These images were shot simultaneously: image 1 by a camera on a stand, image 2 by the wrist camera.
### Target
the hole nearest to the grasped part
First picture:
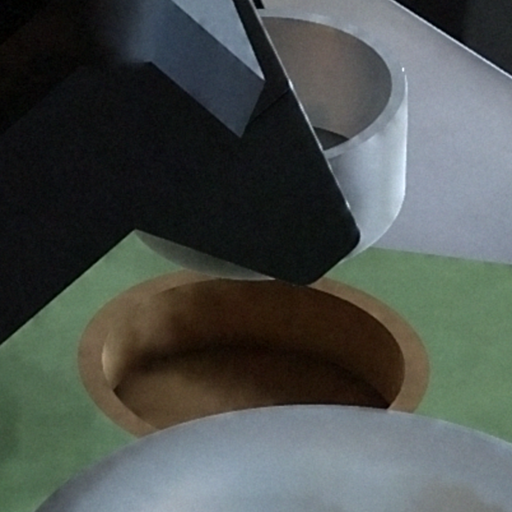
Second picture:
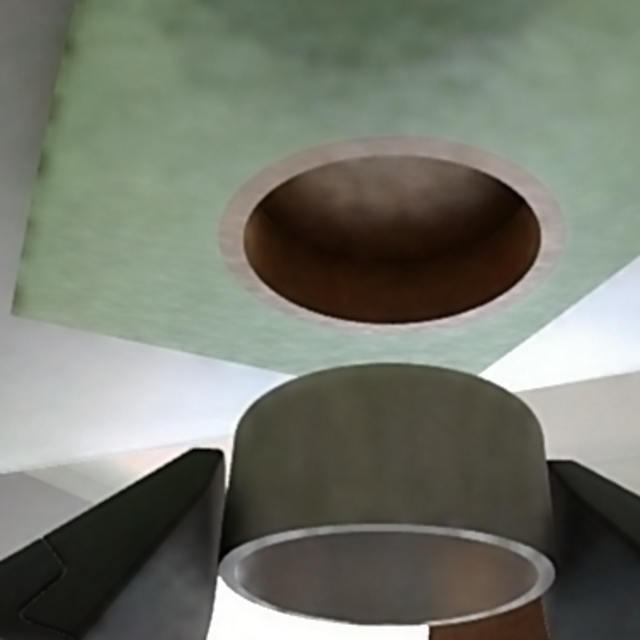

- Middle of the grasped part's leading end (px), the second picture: (389, 434)
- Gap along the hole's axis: 26.6 mm
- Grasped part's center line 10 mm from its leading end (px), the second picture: (388, 509)
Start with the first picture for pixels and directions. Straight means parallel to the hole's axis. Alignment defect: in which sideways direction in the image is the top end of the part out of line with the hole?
Left
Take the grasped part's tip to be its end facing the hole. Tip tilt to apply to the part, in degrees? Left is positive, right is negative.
+5°
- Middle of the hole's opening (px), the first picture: (254, 361)
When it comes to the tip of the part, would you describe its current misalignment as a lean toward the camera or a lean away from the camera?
Away
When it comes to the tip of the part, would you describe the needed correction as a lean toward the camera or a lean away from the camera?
Toward
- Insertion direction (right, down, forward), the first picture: [-0.07, 0.81, 0.58]
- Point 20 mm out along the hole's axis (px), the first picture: (260, 243)
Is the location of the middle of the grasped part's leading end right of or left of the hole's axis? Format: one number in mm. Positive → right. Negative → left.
0.2
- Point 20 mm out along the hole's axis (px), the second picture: (392, 385)
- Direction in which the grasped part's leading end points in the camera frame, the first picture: [0.02, 0.80, 0.60]
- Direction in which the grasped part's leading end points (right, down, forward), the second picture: [0.07, -0.86, 0.50]
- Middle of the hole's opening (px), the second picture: (393, 252)
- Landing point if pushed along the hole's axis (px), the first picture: (255, 363)
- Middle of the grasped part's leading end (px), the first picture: (263, 204)
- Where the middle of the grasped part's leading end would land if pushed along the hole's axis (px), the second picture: (391, 252)
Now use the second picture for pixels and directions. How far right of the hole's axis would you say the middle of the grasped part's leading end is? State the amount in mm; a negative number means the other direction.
-0.3
